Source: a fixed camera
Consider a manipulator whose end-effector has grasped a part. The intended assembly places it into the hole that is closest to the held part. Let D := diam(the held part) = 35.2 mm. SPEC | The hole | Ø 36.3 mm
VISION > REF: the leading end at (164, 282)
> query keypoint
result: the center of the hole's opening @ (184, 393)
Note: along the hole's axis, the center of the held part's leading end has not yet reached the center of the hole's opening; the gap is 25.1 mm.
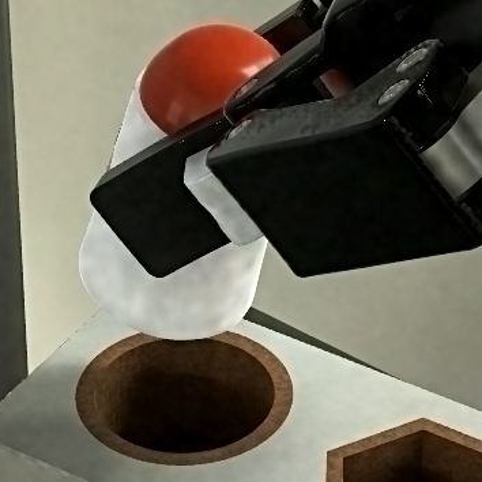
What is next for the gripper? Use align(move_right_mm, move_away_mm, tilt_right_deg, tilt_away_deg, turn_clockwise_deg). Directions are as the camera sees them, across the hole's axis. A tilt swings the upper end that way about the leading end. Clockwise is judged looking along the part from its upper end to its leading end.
align(3.2, -4.4, -14, 6, 0)
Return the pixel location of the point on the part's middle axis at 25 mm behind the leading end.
(192, 188)
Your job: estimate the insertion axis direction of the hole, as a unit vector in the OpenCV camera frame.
[-0.01, 0.77, 0.64]
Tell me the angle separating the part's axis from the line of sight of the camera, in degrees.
48
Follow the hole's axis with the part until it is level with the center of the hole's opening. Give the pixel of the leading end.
(168, 380)
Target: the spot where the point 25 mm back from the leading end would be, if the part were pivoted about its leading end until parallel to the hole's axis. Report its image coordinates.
(160, 178)
